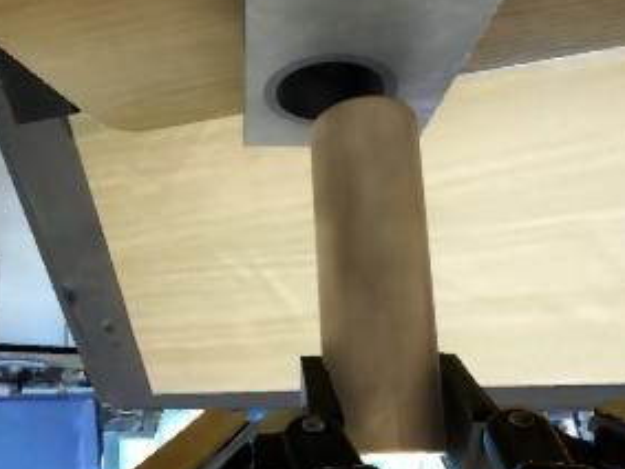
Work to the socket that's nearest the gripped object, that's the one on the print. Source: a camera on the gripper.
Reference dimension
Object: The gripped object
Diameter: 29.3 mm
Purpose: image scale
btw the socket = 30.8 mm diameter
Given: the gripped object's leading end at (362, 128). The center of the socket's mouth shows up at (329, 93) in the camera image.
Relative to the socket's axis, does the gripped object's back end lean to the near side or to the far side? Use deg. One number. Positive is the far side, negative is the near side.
-6
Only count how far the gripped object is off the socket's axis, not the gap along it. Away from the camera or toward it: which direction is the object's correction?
Away from the camera.
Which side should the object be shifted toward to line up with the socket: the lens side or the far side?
the far side
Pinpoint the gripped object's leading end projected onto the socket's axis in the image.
(330, 137)
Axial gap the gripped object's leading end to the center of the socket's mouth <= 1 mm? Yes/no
No
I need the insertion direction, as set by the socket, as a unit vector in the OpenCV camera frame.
[-0.01, -1.00, 0.07]
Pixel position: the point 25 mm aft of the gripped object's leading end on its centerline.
(369, 213)
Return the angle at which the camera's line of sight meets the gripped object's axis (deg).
58
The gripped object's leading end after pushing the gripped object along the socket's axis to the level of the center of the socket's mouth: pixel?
(362, 83)
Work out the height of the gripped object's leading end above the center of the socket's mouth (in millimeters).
12.8
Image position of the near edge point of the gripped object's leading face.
(363, 94)
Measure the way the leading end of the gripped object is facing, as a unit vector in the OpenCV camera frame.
[-0.04, -0.98, 0.18]
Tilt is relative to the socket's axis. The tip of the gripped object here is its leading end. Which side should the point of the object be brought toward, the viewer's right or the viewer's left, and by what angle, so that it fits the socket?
The viewer's right, 3°
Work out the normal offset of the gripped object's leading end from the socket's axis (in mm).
9.7
